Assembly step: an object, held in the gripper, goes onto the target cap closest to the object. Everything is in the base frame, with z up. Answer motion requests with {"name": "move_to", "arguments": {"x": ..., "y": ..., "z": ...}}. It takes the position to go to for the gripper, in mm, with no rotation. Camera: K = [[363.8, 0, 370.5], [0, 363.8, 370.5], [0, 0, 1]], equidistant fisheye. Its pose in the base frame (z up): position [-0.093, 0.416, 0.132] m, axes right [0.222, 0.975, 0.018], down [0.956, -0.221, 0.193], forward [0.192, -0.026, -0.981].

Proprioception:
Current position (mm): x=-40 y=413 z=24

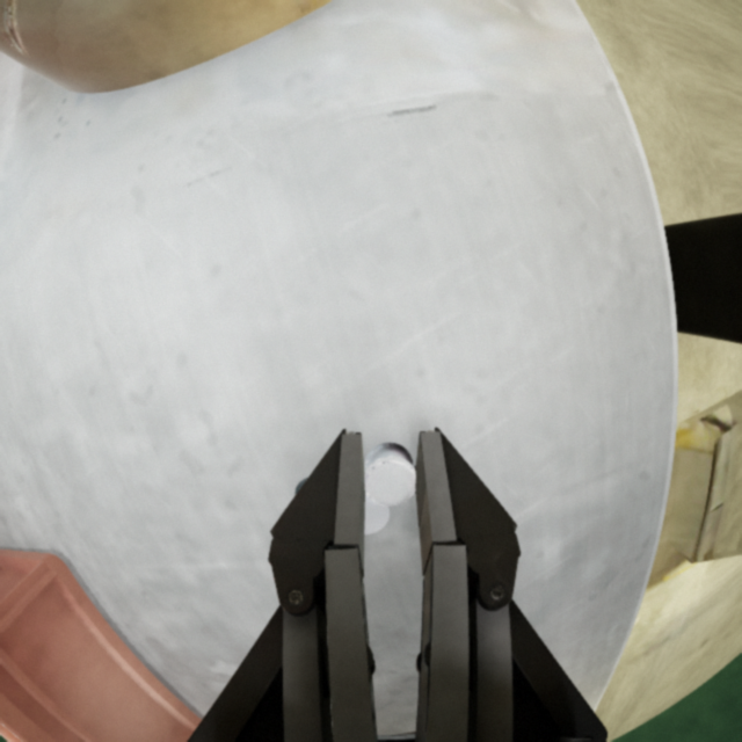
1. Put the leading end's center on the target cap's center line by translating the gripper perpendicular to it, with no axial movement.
{"name": "move_to", "arguments": {"x": -38, "y": 413, "z": 24}}
